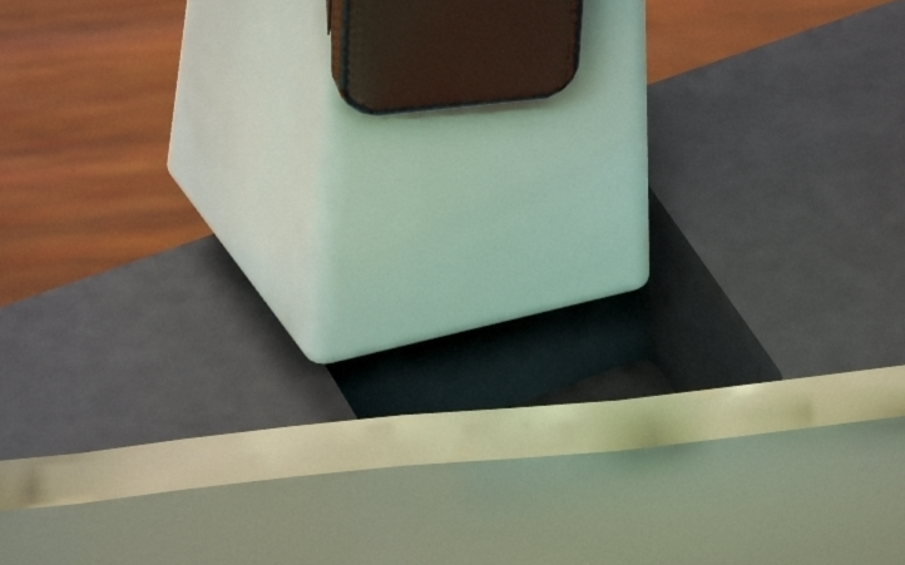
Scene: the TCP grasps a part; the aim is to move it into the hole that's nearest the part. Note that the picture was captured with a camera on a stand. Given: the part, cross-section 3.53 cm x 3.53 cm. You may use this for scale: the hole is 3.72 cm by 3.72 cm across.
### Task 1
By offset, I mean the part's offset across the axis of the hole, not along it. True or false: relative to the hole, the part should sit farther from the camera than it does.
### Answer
False

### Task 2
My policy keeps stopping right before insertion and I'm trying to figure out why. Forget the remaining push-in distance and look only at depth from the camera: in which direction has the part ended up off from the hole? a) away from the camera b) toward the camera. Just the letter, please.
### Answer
a

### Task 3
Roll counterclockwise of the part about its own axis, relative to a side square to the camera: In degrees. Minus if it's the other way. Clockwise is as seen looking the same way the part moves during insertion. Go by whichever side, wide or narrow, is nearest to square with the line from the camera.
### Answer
27

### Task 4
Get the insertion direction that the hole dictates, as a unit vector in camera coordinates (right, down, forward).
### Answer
[0.10, 0.75, 0.65]

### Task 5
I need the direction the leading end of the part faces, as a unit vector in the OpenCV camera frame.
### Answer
[-0.05, 0.81, 0.58]

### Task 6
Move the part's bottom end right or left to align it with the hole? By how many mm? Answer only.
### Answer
Right, 10 mm

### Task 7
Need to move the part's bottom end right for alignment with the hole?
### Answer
Yes

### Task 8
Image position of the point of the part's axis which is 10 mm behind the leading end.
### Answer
(409, 143)

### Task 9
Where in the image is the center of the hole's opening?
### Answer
(526, 331)

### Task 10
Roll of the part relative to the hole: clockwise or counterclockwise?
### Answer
Counterclockwise

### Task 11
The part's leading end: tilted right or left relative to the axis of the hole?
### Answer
Left

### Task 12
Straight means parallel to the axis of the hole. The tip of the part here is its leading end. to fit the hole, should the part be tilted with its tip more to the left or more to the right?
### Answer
right

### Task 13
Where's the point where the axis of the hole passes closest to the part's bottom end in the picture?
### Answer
(521, 292)

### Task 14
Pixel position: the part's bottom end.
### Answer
(405, 230)

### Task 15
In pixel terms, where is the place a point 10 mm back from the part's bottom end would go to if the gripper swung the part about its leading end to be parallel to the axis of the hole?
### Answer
(393, 150)

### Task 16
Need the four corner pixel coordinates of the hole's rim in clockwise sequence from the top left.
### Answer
(273, 279), (628, 156), (789, 384), (417, 517)

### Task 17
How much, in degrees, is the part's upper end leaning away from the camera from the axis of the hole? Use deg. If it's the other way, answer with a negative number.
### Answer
5

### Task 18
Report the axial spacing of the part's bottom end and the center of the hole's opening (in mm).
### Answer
5 mm

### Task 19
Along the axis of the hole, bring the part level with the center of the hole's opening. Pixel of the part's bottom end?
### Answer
(410, 268)

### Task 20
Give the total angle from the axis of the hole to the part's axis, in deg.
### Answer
11 degrees
